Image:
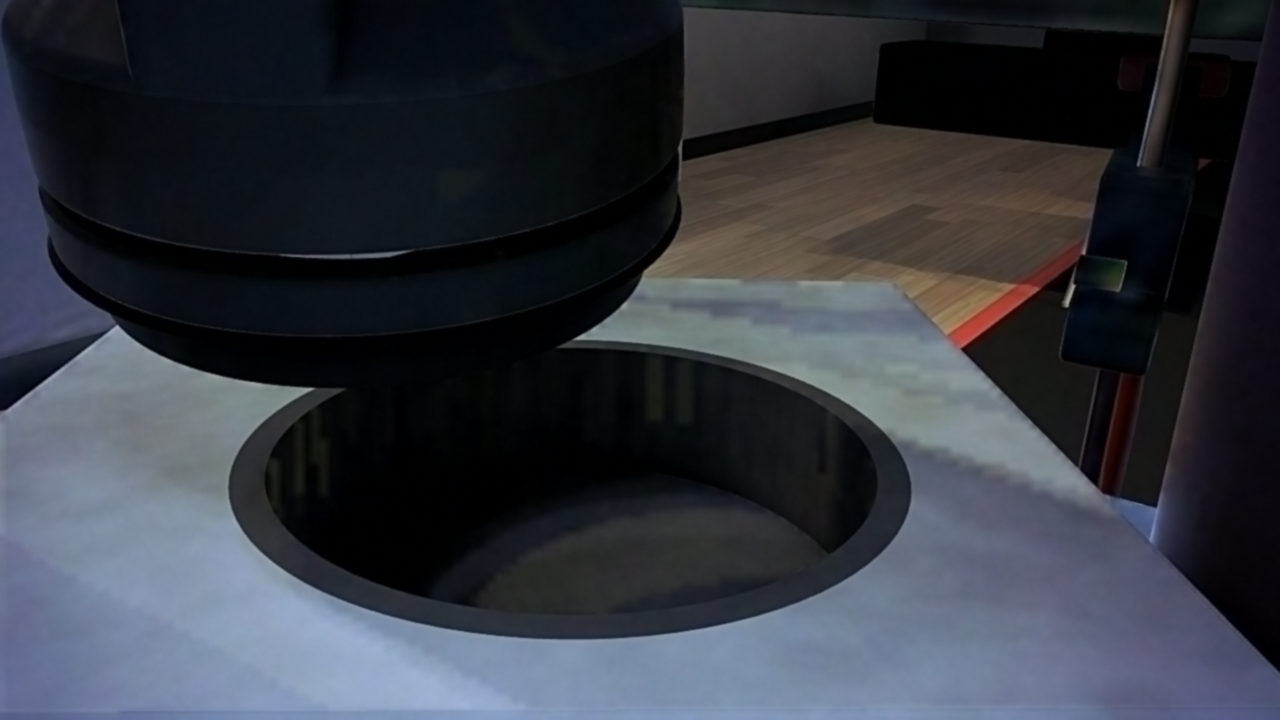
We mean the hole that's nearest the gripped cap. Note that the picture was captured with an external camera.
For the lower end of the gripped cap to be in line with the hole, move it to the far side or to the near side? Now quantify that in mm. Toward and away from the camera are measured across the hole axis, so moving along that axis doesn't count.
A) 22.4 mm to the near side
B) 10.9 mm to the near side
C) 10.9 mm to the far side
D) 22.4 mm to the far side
B

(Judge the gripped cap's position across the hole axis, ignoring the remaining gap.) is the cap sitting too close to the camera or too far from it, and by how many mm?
too far from the camera, 10.9 mm

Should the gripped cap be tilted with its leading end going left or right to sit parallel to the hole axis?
left

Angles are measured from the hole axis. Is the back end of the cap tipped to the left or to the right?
left

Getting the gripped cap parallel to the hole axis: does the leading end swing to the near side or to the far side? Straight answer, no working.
near side

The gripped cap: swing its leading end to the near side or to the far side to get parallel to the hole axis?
near side

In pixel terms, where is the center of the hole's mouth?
(576, 446)

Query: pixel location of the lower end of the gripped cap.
(386, 247)

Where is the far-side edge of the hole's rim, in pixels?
(556, 347)

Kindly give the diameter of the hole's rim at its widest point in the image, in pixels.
613

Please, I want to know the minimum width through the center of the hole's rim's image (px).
266

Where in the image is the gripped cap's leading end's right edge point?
(643, 240)

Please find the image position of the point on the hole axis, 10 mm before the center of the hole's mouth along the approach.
(577, 377)

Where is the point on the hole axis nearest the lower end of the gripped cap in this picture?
(579, 268)

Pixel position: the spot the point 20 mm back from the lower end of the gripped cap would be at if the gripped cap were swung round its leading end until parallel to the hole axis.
(379, 94)

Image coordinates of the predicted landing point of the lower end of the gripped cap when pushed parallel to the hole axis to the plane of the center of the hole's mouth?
(395, 419)
